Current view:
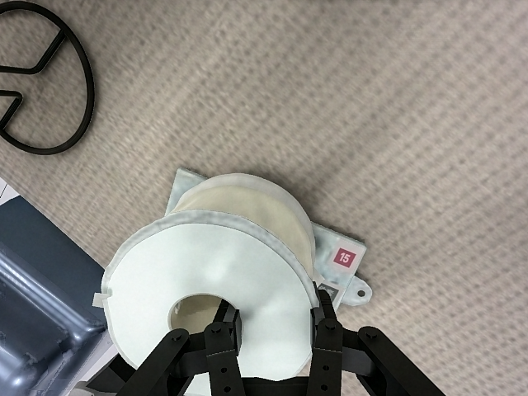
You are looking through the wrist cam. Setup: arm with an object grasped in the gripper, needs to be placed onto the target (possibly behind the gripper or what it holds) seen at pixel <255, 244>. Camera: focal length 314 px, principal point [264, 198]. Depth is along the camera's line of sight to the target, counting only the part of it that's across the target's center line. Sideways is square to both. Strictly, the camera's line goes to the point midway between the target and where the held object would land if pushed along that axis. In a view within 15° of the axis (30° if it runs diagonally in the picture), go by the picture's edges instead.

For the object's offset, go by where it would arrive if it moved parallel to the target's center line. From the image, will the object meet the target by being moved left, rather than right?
No

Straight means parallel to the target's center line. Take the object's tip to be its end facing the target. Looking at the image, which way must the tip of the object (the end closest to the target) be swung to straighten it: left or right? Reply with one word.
right
